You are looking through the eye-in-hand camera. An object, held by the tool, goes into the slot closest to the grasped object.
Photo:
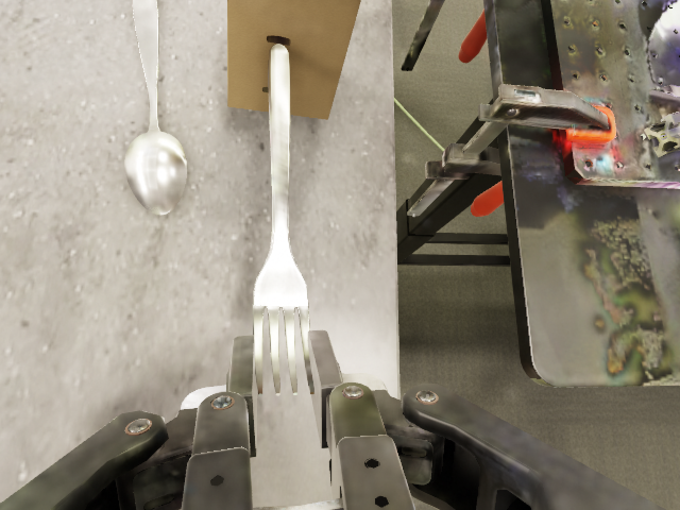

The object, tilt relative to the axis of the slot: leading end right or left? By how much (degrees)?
left, 1°

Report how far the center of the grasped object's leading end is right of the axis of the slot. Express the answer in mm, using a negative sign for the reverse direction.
0.2

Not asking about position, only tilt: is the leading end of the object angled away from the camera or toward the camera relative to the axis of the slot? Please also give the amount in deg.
away, 1°

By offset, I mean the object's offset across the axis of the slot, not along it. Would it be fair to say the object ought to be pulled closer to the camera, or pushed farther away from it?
pulled

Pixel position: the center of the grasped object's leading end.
[279, 45]

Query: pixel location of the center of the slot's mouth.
[278, 40]

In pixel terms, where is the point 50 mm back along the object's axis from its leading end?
[279, 114]

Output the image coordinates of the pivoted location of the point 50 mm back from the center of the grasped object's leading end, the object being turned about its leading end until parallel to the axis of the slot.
[277, 114]

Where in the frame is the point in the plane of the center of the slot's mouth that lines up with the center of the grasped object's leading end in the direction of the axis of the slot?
[279, 42]
